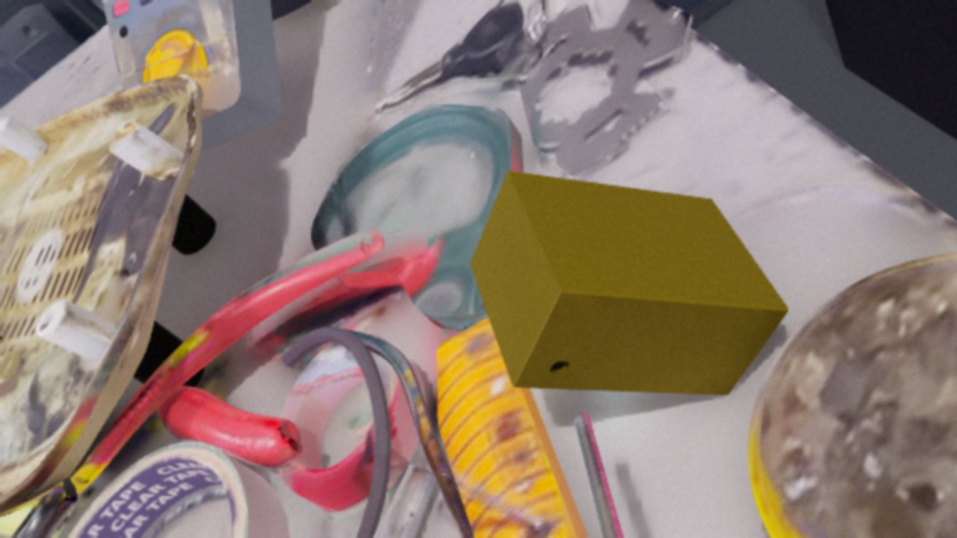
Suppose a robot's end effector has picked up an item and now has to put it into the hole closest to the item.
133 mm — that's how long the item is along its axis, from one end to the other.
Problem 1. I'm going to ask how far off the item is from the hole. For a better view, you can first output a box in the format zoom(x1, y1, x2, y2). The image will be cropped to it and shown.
zoom(420, 218, 740, 538)
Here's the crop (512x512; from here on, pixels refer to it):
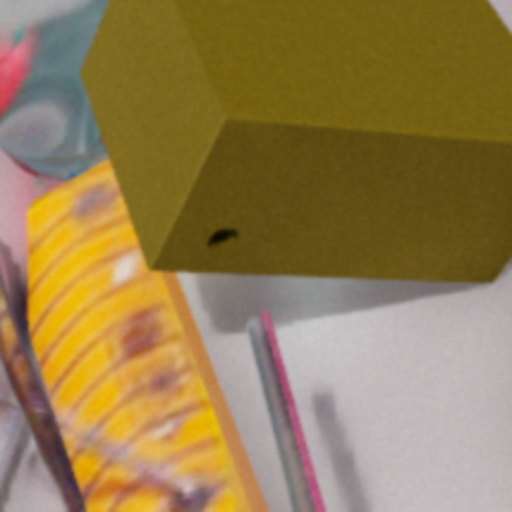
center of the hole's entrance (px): (223, 239)
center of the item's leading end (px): (258, 320)
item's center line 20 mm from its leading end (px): (286, 412)
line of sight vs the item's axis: 39 deg
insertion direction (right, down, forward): [-0.24, -0.66, 0.71]
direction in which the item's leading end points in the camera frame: [-0.09, -0.47, 0.88]
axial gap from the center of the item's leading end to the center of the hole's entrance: 22.6 mm
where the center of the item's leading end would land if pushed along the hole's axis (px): (212, 209)
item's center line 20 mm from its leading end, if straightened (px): (304, 434)
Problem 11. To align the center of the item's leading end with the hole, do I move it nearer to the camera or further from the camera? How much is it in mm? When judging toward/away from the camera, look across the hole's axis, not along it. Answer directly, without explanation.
8.1 mm further
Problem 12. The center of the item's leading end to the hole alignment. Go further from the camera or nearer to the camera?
further
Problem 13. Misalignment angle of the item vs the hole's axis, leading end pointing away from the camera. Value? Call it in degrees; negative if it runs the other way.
+16
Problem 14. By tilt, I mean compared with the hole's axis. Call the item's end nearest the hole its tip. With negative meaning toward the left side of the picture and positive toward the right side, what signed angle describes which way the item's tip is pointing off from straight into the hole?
+3°
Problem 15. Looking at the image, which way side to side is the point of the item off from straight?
Right
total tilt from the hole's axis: 17 deg
